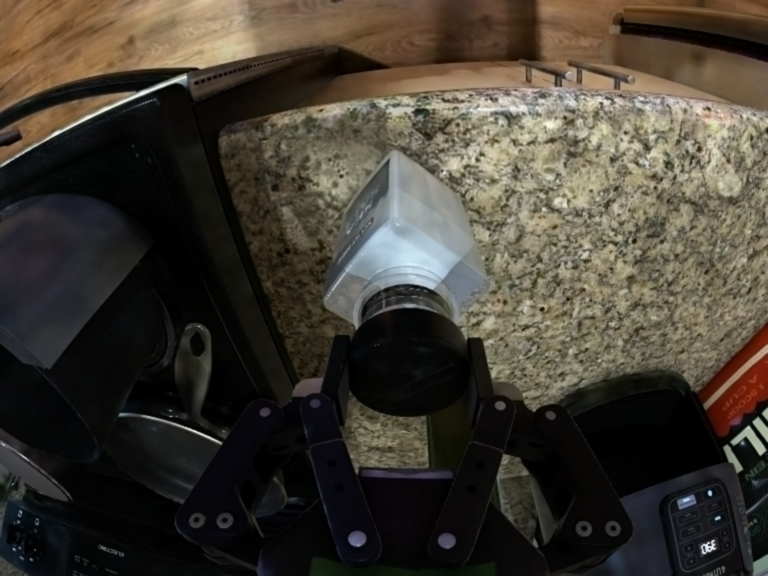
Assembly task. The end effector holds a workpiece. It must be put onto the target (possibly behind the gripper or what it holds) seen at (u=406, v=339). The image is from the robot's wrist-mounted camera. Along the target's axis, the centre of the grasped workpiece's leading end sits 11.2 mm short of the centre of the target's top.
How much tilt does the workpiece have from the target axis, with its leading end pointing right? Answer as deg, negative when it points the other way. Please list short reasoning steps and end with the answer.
Leading end at (408, 351)
10 mm back along its center line: (408, 367)
If it were straight, that would be at (408, 367)
The difference has a component of 0.3 px left
At about 2.22 px/mm, that's 0.3 / 2.22 = 0.1 mm
Its back end leans asin(0.1 / 10) = 1° that way, so its leading end points right
Final answer: 1
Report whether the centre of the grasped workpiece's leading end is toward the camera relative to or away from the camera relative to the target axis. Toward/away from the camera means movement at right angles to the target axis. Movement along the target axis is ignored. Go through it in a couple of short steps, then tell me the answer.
Leading end at (408, 351), target at (406, 339)
Gap along the axis ≈ 11.2 mm
Pushed straight on, it lands at (408, 335)
Its miss has a component of 4.6 px toward the camera
Scale that way ≈ 1.47 px/mm
Offset = 4.6 / 1.47 = 3.1 mm
Final answer: toward
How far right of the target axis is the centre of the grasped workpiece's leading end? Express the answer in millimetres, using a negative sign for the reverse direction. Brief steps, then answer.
Leading end at (408, 351), target at (406, 339)
Gap along the axis ≈ 11.2 mm
Pushed straight on, it lands at (408, 335)
Its miss has a component of 1.4 px right
Scale that way ≈ 2.03 px/mm
Offset = 1.4 / 2.03 = 0.7 mm
Final answer: 0.7
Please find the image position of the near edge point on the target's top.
(405, 301)
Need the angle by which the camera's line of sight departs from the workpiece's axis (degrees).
46°
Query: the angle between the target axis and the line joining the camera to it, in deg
44°
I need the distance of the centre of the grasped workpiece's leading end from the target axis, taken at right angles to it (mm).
3.2 mm
